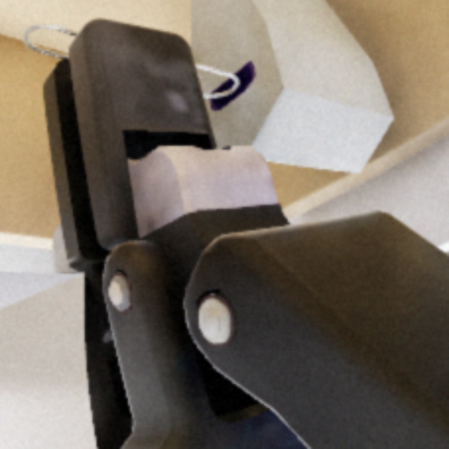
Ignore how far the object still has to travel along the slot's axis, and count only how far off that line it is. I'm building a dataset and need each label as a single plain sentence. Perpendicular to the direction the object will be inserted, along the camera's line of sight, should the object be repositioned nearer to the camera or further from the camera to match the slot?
It should be repositioned further from the camera.

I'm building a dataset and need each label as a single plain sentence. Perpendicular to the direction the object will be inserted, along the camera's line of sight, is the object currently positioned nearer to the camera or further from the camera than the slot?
It is positioned nearer to the camera.

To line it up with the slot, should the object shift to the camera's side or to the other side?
the other side
